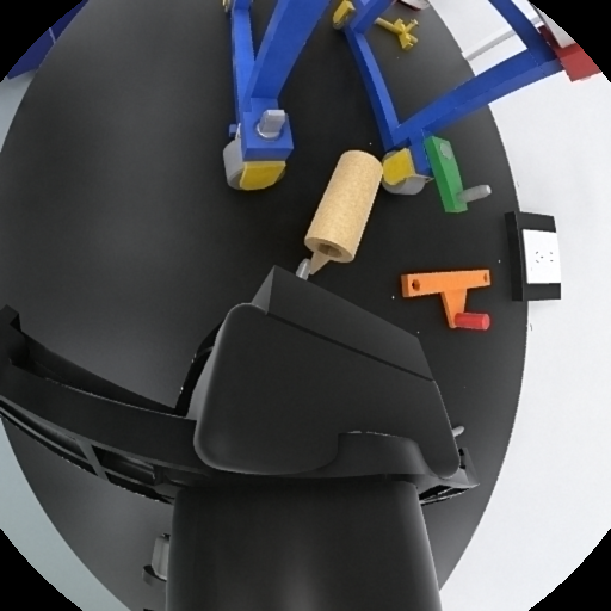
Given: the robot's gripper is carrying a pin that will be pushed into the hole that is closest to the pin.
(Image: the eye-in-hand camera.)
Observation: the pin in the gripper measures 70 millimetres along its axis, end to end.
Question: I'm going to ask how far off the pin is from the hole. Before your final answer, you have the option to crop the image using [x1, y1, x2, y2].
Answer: [270, 190, 390, 310]
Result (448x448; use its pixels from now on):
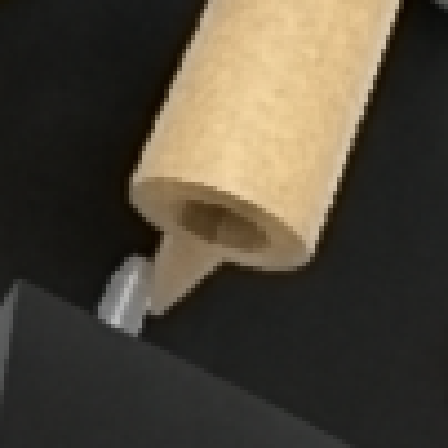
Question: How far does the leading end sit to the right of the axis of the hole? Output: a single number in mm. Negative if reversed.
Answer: -8.1
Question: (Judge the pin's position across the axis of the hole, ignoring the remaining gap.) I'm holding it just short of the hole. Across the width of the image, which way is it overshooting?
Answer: To the left.
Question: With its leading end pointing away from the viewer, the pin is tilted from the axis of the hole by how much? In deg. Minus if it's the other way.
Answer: 4
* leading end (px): [142, 261]
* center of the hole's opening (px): [218, 226]
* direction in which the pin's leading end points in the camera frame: [0.35, -0.92, 0.19]
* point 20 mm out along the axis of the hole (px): [168, 355]
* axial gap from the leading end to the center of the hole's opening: 9.0 mm
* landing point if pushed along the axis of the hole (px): [165, 205]
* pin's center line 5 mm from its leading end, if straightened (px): [128, 294]
